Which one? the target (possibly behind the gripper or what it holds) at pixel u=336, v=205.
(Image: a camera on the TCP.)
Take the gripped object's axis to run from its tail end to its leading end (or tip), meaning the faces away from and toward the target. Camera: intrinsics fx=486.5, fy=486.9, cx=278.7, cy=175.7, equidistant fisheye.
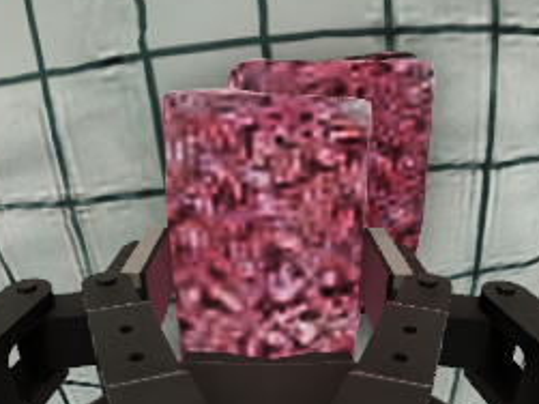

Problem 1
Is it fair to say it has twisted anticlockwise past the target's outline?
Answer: No

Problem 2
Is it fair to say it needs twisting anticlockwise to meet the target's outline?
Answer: Yes

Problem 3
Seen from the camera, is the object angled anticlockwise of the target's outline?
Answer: No

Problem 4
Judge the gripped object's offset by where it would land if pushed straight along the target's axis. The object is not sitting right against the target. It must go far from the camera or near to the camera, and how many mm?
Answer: Near to the camera, by 7.1 mm.

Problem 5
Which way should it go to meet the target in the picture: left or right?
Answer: Right

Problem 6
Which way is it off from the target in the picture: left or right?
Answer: Left

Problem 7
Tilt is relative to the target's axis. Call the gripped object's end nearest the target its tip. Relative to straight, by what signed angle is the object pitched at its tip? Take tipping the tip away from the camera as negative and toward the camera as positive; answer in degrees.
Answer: -8°
